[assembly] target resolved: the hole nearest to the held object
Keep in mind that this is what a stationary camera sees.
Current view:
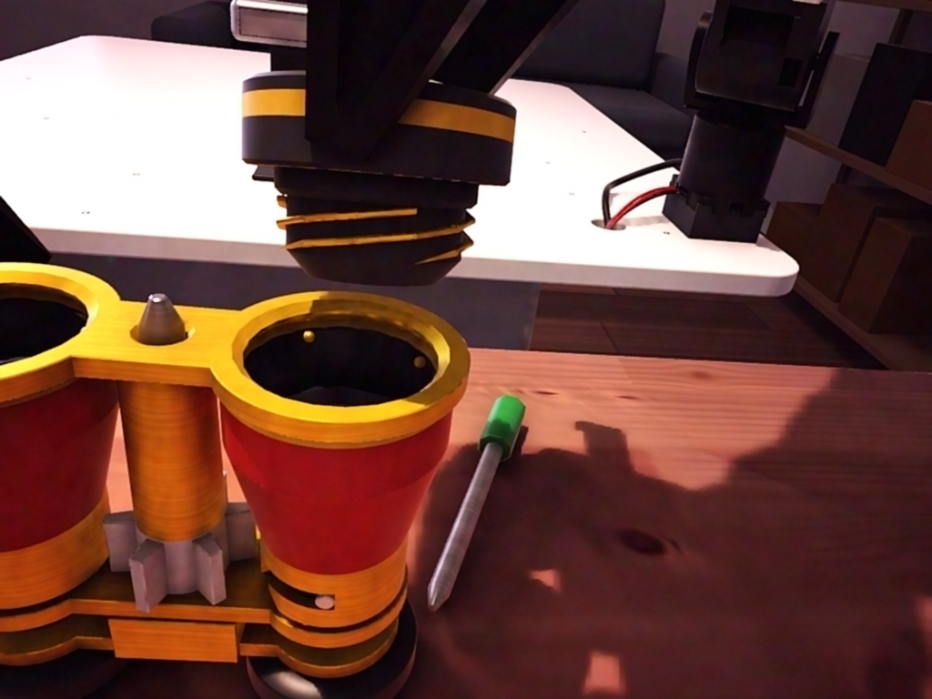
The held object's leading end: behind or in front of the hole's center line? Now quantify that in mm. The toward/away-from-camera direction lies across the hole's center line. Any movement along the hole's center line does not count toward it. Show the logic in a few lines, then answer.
Leading end at (373, 276), hole at (343, 346)
Gap along the axis ≈ 15.4 mm
Pushed straight in, it lands at (370, 342)
Its miss has a component of 5.1 px away from the viewer
Scale that way ≈ 2.32 px/mm
Offset = 5.1 / 2.32 = 2.2 mm
Final answer: Behind, 2.2 mm
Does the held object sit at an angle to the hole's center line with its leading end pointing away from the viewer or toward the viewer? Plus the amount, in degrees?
Toward, 17°
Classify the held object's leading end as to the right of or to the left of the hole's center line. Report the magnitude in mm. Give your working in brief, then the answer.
Leading end at (373, 276), hole at (343, 346)
Gap along the axis ≈ 15.4 mm
Pushed straight in, it lands at (370, 342)
Its miss has a component of 26.4 px to the right
Scale that way ≈ 4.76 px/mm
Offset = 26.4 / 4.76 = 5.5 mm
Final answer: Right, 5.5 mm
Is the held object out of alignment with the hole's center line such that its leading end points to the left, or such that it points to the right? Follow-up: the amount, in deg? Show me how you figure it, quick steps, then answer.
Leading end at (373, 276)
20 mm back along its center line: (378, 175)
If it were straight, that would be at (378, 179)
The difference has a component of 0.6 px to the right
At about 5.21 px/mm, that's 0.6 / 5.21 = 0.1 mm
Its tail end leans asin(0.1 / 20) = 0° that way
Final answer: 0°
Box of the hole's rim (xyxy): [234, 300, 445, 405]
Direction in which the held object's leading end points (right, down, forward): [-0.08, 0.97, 0.22]
